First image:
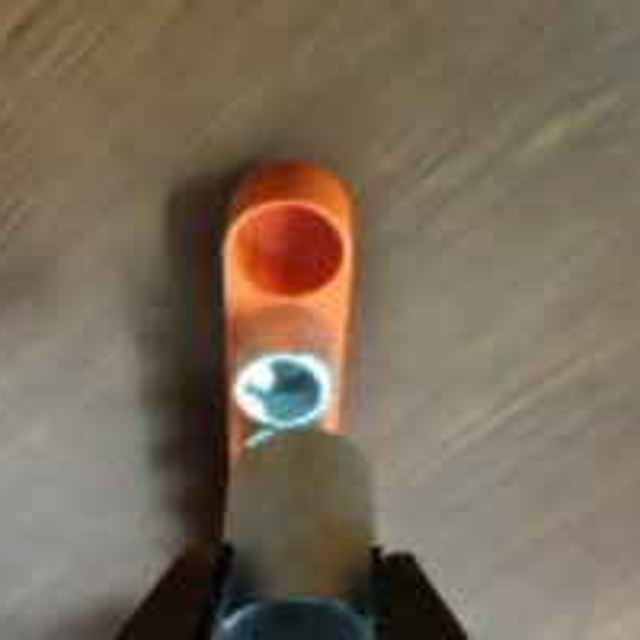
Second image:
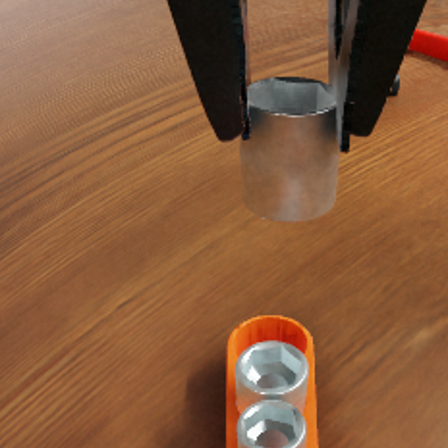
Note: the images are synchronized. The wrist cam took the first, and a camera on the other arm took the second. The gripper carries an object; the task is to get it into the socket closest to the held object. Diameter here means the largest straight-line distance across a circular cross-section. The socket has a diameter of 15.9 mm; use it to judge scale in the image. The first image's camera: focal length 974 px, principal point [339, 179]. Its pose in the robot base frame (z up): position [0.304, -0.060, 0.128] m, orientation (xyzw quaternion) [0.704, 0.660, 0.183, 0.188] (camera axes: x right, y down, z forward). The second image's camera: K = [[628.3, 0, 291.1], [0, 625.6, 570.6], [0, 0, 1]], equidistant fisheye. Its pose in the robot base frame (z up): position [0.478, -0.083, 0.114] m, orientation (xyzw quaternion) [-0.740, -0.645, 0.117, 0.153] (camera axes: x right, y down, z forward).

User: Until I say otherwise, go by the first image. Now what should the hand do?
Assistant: Shift the object 3.1 mm to the left and 2.3 mm nearer to the camera. Then push it straight in.
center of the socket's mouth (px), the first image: [287, 251]
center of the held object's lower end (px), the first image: [302, 476]
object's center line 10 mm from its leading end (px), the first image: [300, 552]
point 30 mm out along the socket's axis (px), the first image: [278, 397]
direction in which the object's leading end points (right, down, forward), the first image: [-0.01, -0.51, 0.86]
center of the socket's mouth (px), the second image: [270, 342]
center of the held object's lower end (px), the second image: [288, 198]
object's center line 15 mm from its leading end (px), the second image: [291, 123]
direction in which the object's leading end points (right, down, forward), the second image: [-0.03, 0.37, 0.93]
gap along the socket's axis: 39.8 mm
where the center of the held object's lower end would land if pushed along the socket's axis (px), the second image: [284, 349]
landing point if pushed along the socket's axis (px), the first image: [308, 265]
